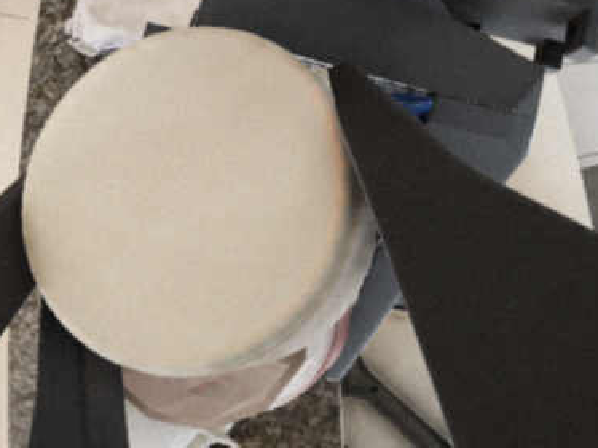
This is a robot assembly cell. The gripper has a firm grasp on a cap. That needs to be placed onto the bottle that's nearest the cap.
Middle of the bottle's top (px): (191, 318)
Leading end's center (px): (232, 224)
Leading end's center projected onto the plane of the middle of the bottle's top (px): (240, 229)
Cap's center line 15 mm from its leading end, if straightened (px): (199, 205)
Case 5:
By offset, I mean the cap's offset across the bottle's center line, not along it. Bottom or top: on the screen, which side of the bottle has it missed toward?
top
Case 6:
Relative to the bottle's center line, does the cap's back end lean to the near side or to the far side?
Far side
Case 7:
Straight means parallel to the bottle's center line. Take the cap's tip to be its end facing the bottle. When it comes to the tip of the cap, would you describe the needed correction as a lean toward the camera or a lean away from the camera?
Away
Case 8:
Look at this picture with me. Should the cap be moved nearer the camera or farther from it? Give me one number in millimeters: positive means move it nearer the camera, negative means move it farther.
-3.9 mm
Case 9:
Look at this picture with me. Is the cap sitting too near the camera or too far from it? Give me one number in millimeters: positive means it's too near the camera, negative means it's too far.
+3.9 mm
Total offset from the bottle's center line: 15.1 mm
